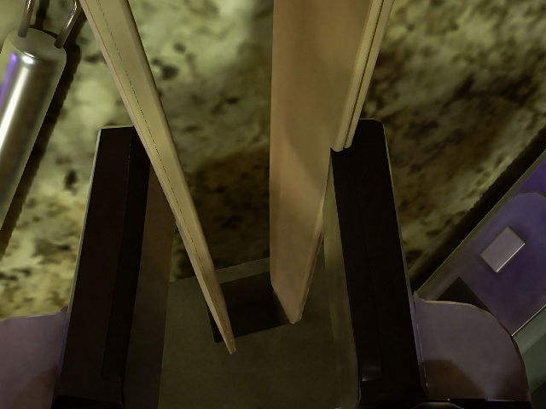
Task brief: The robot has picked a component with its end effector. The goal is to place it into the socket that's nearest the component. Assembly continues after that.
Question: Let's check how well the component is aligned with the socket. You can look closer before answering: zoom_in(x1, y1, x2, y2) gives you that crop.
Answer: zoom_in(150, 179, 380, 409)
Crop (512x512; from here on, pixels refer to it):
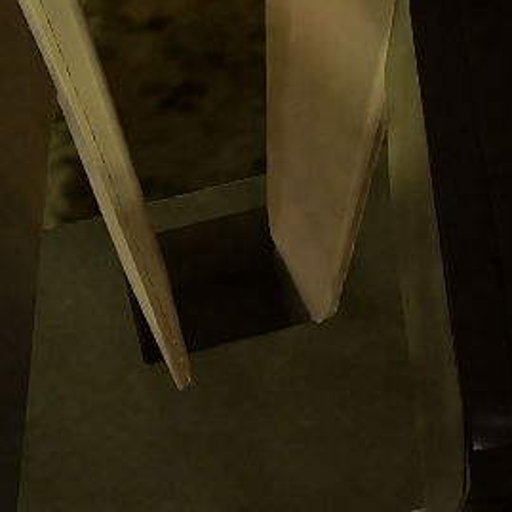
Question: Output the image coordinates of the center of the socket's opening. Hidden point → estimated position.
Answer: [212, 281]
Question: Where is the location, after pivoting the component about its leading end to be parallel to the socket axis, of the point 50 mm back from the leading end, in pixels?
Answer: [228, 201]
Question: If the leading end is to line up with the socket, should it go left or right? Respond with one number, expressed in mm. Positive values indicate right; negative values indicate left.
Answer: -3
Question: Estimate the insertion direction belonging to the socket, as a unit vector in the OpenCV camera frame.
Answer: [-0.02, 0.40, 0.92]
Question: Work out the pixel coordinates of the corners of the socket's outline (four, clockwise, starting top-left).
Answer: [116, 243], [277, 202], [311, 321], [144, 365]
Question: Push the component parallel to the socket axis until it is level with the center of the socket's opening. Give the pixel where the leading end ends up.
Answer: [233, 323]
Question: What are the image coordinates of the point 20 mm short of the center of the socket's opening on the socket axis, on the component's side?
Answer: [209, 246]
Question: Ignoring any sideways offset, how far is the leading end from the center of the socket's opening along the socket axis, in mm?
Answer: Can't tell exactly from nearly end-on: about 0 to 16 mm. A side view would help.
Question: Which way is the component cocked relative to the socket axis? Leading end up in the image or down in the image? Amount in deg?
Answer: Up, 3.7°
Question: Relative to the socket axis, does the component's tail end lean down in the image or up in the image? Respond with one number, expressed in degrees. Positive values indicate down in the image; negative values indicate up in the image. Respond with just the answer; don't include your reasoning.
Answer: 3.7
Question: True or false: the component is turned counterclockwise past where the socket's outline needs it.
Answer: True
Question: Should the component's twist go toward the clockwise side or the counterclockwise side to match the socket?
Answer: clockwise
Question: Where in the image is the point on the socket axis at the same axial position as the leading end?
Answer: [211, 261]
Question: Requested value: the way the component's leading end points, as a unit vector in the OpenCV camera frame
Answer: [-0.01, 0.34, 0.94]
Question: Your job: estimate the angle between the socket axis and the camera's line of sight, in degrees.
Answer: 14.8°
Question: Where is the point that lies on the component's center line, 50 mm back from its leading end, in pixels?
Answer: [225, 228]
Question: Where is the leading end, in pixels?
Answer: [232, 305]
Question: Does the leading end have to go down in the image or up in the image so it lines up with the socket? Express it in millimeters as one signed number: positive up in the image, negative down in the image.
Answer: 7
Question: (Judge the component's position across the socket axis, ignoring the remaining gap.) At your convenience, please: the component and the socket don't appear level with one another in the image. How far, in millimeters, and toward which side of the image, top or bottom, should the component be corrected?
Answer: Toward the top, 7 mm
